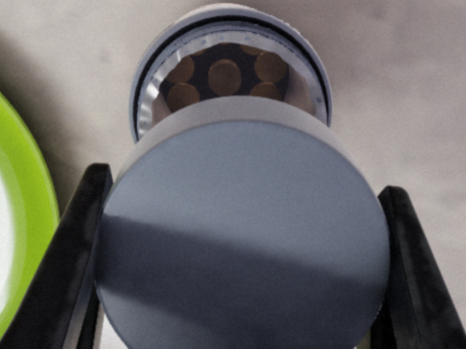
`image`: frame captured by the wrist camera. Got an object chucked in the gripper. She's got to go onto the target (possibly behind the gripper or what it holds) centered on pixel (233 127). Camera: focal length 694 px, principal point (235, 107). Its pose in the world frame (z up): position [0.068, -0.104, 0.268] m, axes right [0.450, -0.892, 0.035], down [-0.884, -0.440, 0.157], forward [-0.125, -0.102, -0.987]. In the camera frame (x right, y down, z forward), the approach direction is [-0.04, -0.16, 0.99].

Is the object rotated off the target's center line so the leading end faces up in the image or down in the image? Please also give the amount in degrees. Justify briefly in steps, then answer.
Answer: Leading end at (240, 224)
10 mm back along its center line: (241, 246)
If it were straight, that would be at (242, 242)
The difference has a component of 3.3 px down in the image
At about 5.54 px/mm, that's 3.3 / 5.54 = 0.6 mm
Its tail end leans asin(0.6 / 10) = 3° that way, so its leading end points up in the image
Answer: Up, 3°

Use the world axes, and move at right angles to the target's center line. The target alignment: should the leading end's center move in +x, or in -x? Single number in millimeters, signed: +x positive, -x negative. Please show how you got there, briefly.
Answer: Move right ≈ -0.5 mm, along [0.45, -0.89, 0.00]
Move down in the image ≈ -14.3 mm, along [-0.89, -0.45, 0.00]
x: -0.5 × 0.45 + -14.3 × -0.89 = 12.5 mm
Answer: 12.5

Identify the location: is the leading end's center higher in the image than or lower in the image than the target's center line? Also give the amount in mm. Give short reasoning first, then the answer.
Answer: Leading end at (240, 224), target at (233, 127)
Gap along the axis ≈ 21.9 mm
Pushed straight on, it lands at (236, 191)
Its miss has a component of 64.6 px down in the image
Scale that way ≈ 4.51 px/mm
Offset = 64.6 / 4.51 = 14.3 mm
Answer: Lower, 14.3 mm

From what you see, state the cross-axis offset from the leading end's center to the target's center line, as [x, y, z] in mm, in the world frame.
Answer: [12.6, 6.9, 0.0]

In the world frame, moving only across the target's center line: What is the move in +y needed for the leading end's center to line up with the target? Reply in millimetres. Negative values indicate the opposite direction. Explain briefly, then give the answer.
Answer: Move right ≈ -0.5 mm, along [0.45, -0.89, 0.00]
Move down in the image ≈ -14.3 mm, along [-0.89, -0.45, 0.00]
y: -0.5 × -0.89 + -14.3 × -0.45 = 6.9 mm
Answer: 6.9

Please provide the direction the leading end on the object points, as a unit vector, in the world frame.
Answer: [0.06, 0.00, -1.00]

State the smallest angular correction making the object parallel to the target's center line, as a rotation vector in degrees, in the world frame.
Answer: [0, 4, 0]

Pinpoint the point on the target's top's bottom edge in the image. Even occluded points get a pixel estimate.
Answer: (233, 219)

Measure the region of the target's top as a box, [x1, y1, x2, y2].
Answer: [137, 32, 328, 218]

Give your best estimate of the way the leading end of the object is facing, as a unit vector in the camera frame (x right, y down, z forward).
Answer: [-0.01, -0.22, 0.98]

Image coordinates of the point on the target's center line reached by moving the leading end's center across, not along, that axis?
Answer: (237, 149)
